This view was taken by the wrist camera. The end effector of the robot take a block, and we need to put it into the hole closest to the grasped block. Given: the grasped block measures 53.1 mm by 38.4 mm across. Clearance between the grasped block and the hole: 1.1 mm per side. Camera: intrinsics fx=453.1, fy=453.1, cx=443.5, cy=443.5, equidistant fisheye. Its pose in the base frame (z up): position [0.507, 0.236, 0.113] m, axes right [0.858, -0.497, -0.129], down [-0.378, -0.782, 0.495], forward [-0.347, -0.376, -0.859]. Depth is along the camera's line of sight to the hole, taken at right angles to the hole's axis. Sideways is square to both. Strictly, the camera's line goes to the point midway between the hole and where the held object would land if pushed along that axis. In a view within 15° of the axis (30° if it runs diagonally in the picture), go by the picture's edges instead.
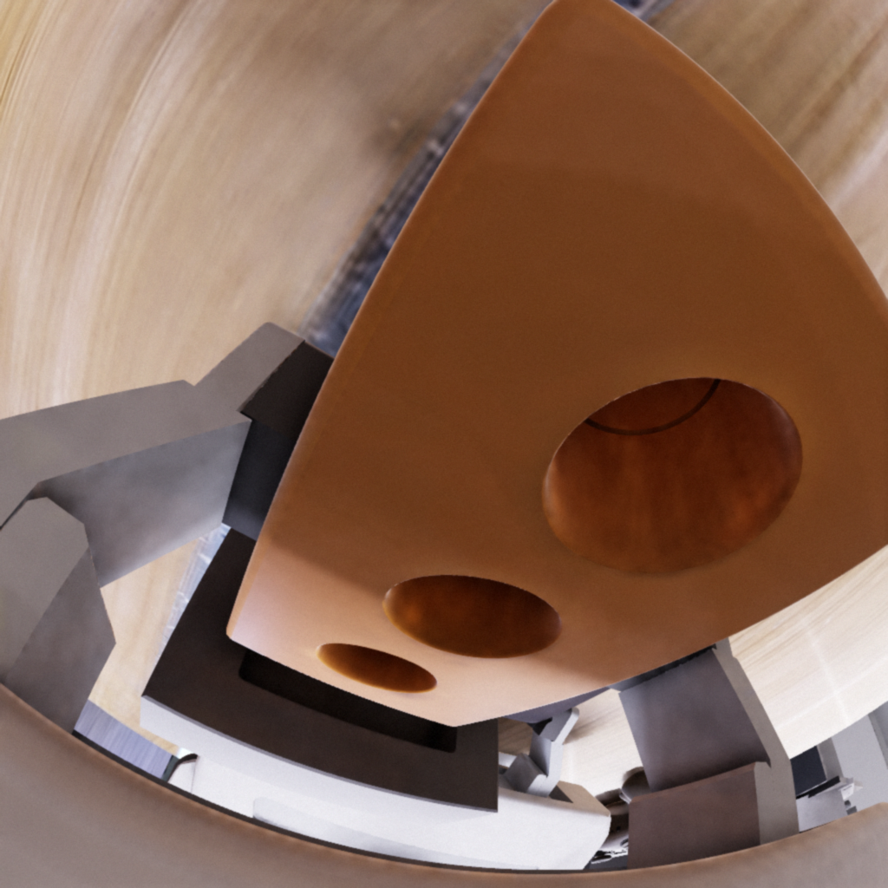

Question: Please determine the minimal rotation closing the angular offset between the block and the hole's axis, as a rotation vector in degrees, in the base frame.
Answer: [-5, 10, -1]
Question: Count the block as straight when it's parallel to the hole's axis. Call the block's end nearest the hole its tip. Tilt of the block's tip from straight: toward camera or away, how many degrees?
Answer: Away, 11.0°
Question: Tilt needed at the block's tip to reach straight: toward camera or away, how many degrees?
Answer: Toward, 11.0°
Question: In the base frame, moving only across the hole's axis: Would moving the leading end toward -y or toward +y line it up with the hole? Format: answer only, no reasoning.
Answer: -y
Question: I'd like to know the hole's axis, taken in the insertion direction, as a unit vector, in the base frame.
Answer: [-0.89, -0.45, 0.00]
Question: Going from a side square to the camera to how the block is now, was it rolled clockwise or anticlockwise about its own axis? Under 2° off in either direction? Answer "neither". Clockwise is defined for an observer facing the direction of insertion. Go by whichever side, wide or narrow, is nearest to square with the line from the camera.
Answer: Anticlockwise
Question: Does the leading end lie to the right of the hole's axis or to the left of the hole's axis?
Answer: Left
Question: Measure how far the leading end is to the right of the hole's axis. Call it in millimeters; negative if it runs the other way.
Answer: -6.4
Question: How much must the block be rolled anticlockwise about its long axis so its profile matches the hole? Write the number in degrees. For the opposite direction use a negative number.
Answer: 1.0
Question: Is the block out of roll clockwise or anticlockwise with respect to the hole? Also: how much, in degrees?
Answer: Clockwise, 1.0°
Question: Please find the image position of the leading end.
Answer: (368, 613)
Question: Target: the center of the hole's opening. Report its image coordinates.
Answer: (367, 651)
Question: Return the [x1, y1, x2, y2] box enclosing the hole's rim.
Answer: [236, 545, 462, 754]
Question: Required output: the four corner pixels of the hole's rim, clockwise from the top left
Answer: (290, 545), (462, 626), (455, 754), (236, 676)
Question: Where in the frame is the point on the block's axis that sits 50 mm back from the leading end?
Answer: (499, 502)
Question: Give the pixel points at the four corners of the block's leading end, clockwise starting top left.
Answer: (294, 496), (479, 587), (454, 728), (223, 637)
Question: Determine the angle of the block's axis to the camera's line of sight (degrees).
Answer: 27.9°
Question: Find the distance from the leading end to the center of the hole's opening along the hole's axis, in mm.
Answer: 14.8 mm
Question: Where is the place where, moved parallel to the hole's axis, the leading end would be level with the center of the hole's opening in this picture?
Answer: (342, 639)
